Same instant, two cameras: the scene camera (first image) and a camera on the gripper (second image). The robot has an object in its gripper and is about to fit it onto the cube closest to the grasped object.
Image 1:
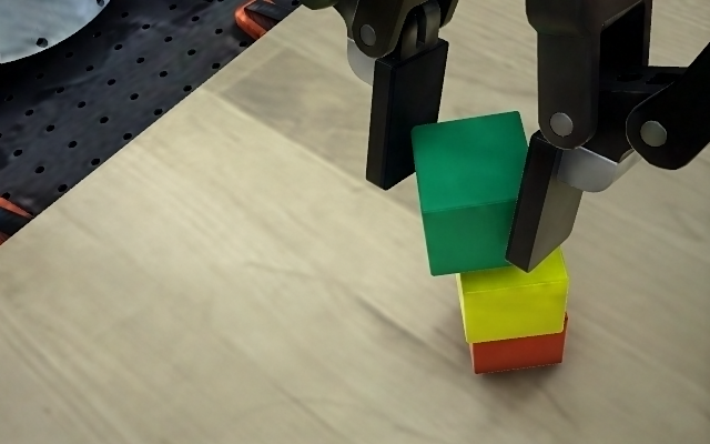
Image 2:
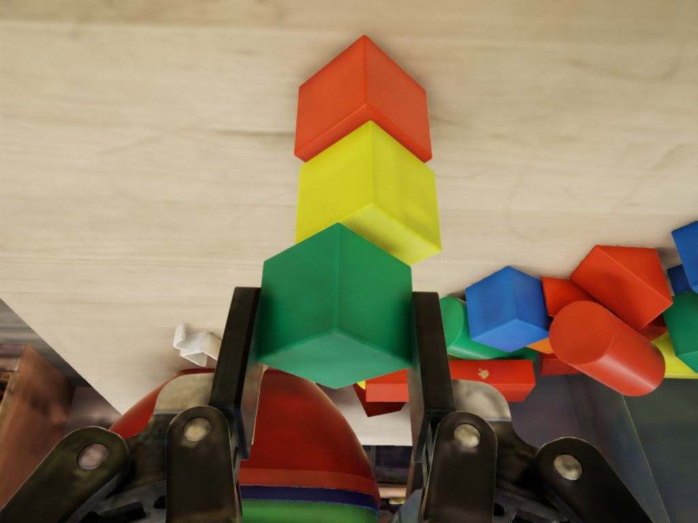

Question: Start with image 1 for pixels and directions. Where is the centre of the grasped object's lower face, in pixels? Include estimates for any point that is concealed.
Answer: (476, 227)

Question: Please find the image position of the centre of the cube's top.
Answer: (506, 241)

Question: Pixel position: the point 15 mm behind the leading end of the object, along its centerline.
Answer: (474, 194)

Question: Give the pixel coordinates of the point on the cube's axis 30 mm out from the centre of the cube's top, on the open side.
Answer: (506, 172)

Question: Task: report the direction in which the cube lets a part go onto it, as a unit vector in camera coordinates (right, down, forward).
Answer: [0.15, 0.60, 0.79]

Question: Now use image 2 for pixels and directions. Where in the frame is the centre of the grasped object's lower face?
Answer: (337, 263)

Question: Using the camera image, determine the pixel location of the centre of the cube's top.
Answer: (368, 249)

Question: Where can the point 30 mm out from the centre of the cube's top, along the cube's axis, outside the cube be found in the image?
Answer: (370, 351)

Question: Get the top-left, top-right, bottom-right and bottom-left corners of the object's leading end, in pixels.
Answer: (262, 260), (338, 219), (412, 265), (337, 297)

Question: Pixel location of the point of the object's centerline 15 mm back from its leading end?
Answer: (336, 312)

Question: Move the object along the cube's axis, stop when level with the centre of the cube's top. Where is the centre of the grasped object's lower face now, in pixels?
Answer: (337, 254)

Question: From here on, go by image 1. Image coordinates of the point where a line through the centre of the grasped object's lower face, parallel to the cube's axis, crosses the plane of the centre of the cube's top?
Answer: (476, 233)

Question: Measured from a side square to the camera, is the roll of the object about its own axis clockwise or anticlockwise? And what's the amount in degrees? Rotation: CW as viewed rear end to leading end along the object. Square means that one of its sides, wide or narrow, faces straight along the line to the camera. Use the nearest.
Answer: 5° anticlockwise

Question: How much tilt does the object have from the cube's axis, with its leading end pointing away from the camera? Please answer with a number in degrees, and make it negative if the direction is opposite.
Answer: 0

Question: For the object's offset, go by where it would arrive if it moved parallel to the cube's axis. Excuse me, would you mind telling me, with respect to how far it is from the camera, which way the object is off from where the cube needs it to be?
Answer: Too far from the camera

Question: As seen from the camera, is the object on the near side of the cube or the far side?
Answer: far

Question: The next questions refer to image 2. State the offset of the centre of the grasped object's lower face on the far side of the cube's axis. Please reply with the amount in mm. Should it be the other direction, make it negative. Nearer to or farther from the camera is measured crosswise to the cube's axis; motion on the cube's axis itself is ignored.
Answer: 2.2

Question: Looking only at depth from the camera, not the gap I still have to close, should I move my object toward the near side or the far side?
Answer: Toward the near side.
